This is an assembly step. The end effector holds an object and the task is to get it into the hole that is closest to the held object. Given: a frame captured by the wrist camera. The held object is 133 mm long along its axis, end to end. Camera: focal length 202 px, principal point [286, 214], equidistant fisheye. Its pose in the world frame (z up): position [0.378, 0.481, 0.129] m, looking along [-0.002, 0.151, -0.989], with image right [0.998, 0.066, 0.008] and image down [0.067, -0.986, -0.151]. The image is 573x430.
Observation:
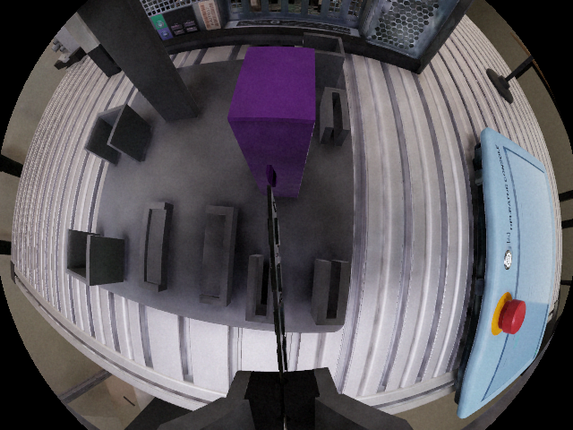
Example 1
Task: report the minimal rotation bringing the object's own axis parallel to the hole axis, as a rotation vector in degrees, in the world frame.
[1, 0, -8]

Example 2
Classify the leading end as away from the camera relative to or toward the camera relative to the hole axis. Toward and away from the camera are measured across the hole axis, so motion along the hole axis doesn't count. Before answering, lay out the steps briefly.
Leading end at [272, 197], hole at [271, 177]
Gap along the axis ≈ 13.9 mm
Pushed straight in, it lands at [275, 161]
Its miss has a component of 16.4 px toward the camera
Scale that way ≈ 0.86 px/mm
Offset = 16.4 / 0.86 = 19.1 mm
=> Toward

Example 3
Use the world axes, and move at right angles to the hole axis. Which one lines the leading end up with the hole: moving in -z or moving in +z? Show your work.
Move right ≈ -0.9 mm, along [1.00, 0.00, -0.09]
Move away from the camera ≈ 18.9 mm, along [-0.09, 0.00, -1.00]
z: -0.9 × -0.09 + 18.9 × -1.0 = -18.8 mm
=> -z

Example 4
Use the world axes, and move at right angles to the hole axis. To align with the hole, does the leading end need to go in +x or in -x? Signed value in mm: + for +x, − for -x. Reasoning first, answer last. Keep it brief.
Move right ≈ -0.9 mm, along [1.00, 0.00, -0.09]
Move away from the camera ≈ 18.9 mm, along [-0.09, 0.00, -1.00]
x: -0.9 × 1.0 + 18.9 × -0.09 = -2.6 mm
=> -2.6

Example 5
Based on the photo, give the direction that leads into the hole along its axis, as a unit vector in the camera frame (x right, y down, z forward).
[0.07, -0.99, 0.15]

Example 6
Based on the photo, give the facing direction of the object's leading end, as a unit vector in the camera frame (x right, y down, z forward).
[-0.07, -0.98, 0.17]

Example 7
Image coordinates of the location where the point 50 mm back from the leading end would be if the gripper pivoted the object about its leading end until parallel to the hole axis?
[263, 336]
